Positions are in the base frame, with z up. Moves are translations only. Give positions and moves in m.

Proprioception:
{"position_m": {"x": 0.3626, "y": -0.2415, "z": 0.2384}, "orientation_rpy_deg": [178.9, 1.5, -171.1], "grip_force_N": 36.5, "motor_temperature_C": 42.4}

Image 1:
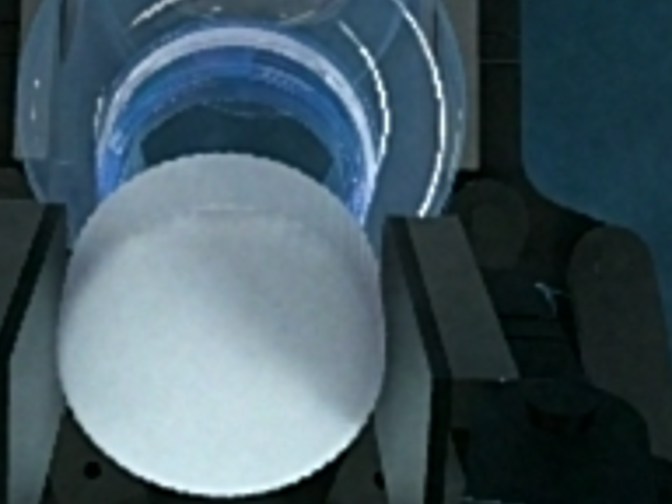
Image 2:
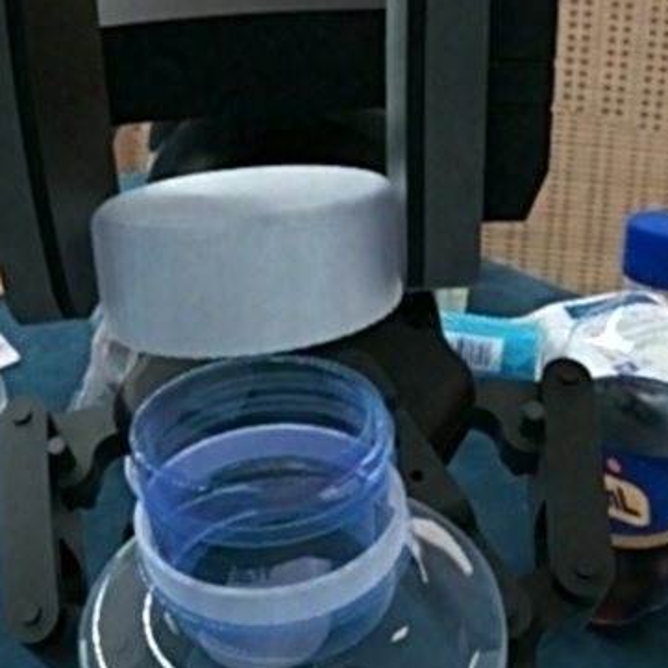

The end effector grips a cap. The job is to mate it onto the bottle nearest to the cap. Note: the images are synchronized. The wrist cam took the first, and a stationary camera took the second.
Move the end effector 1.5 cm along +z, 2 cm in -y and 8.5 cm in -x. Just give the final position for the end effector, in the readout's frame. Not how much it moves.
{"x": 0.2776, "y": -0.2615, "z": 0.2534}
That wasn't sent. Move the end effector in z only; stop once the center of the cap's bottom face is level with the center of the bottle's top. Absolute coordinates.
{"x": 0.3626, "y": -0.2415, "z": 0.2277}
